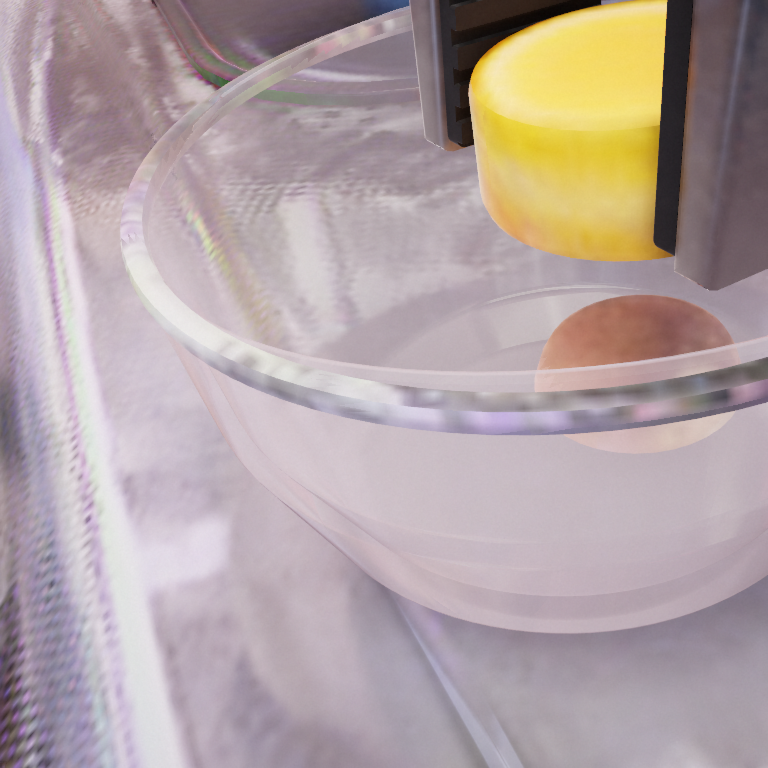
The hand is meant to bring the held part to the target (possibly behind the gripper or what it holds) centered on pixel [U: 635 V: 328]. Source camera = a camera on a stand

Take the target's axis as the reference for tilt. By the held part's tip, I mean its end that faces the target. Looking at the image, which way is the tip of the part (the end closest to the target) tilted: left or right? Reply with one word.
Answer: right

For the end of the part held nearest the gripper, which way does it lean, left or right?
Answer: left

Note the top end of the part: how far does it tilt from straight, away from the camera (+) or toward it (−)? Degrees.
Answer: -2°

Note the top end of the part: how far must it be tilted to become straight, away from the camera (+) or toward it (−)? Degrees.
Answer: 2°
